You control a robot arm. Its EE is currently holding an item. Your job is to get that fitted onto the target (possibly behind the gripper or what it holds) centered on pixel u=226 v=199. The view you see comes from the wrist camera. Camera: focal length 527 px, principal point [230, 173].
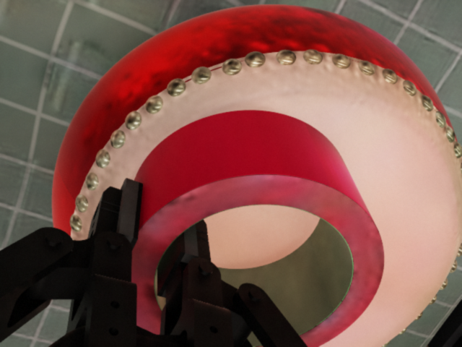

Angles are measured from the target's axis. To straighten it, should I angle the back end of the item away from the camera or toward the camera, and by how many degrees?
Toward the camera, 7 degrees
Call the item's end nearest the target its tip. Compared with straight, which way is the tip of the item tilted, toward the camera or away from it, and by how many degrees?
Toward the camera, 7°
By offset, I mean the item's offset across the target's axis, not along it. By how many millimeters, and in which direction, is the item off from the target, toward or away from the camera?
1.4 mm away from the camera
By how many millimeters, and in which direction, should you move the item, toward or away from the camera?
1.4 mm toward the camera
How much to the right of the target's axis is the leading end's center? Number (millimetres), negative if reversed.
6.2
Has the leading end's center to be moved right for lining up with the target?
no
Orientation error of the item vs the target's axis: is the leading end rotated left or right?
right
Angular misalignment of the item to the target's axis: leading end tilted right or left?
right
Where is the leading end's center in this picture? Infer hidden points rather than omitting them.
[243, 209]
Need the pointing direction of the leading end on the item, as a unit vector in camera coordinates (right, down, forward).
[-0.08, -0.57, 0.81]
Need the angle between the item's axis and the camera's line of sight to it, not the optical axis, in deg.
39°
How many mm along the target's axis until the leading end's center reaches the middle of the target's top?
9.9 mm
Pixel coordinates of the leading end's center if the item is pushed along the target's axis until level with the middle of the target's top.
[239, 198]
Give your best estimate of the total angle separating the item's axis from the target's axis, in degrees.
8°
